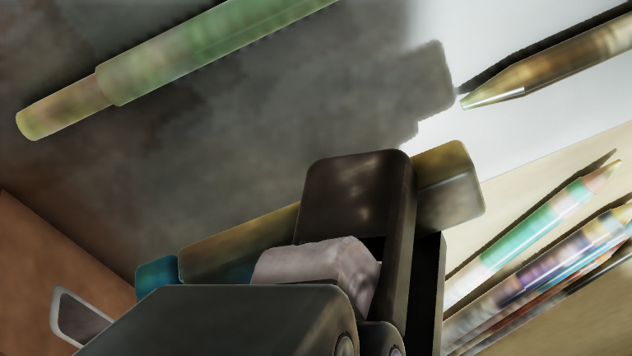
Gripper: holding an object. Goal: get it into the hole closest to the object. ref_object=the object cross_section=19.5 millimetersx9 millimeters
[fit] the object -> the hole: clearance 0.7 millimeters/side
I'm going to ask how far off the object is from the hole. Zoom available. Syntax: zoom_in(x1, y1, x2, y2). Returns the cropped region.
zoom_in(0, 16, 340, 356)
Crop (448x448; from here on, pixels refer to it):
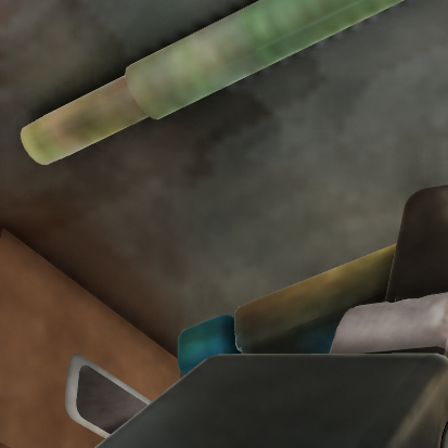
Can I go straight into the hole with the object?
Not yet. Twist the object 4 deg clockwise, as seen from its back end. Then guide it straight in.
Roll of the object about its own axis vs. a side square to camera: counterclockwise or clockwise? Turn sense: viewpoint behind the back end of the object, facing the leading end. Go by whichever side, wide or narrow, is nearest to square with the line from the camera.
Clockwise
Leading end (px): (204, 373)
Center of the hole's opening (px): (118, 411)
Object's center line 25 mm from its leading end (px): (334, 323)
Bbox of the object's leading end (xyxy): [171, 329, 235, 414]
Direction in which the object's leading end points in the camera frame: [-0.91, 0.37, 0.17]
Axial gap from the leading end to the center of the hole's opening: 0.018 m
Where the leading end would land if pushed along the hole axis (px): (117, 410)
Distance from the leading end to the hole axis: 0.000 m
